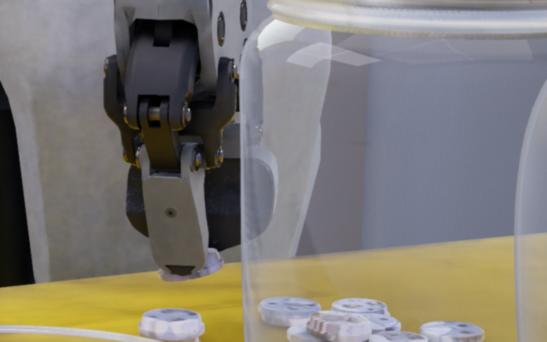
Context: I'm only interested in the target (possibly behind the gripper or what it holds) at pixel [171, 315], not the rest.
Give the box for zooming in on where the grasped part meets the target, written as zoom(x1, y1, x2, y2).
zoom(120, 192, 270, 342)
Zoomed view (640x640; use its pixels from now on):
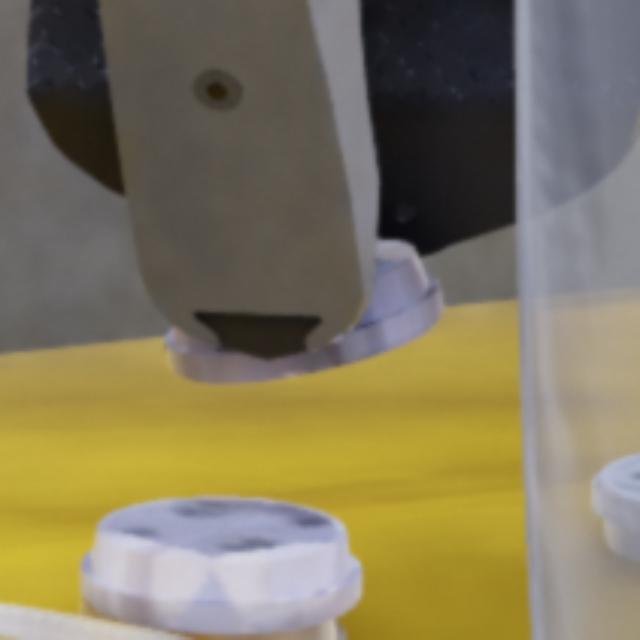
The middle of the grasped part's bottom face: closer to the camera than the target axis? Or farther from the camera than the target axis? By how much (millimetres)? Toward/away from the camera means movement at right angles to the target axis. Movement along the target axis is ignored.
farther, 5.8 mm
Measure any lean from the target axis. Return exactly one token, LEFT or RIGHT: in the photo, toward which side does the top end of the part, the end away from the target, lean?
LEFT
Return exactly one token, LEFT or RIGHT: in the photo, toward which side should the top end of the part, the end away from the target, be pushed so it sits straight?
RIGHT
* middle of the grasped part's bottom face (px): [308, 343]
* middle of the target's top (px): [221, 527]
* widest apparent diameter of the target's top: 251 px
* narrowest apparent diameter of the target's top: 65 px
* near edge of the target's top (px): [220, 561]
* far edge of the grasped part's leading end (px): [308, 311]
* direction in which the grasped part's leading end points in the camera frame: [0.20, 0.96, 0.18]
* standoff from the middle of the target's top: 16.2 mm
